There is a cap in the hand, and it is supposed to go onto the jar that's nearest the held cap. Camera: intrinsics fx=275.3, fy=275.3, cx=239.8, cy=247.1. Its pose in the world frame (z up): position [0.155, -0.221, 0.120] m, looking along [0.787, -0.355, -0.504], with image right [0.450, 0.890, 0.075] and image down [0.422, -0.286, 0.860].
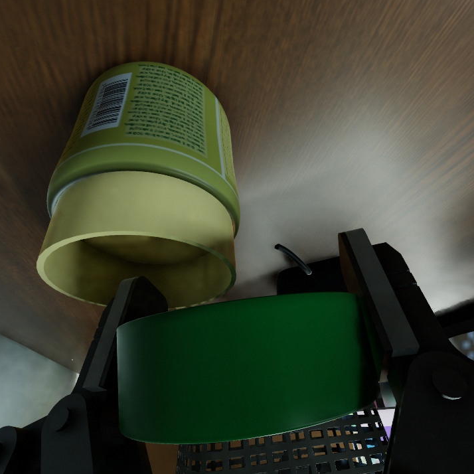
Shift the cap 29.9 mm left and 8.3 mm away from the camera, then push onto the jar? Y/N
No. Tilt the cap's tail end 5.0° left and 9.9° toward the camera, pivoting on its leading end. Then make that move, and slide it straight on.
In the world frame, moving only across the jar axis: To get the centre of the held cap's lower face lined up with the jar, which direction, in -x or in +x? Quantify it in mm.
10.9 mm -x
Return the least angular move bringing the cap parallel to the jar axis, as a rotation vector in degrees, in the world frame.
[-2, -11, 0]
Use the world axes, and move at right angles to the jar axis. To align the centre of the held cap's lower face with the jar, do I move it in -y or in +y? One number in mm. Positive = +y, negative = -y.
-29.1
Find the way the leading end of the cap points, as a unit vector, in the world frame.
[-0.19, 0.03, -0.98]
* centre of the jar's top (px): [145, 281]
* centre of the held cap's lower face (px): [240, 317]
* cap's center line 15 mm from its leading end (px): [247, 370]
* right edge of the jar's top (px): [236, 281]
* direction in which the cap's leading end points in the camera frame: [-0.13, -0.93, 0.33]
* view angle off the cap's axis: 84.5°
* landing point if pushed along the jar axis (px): [236, 271]
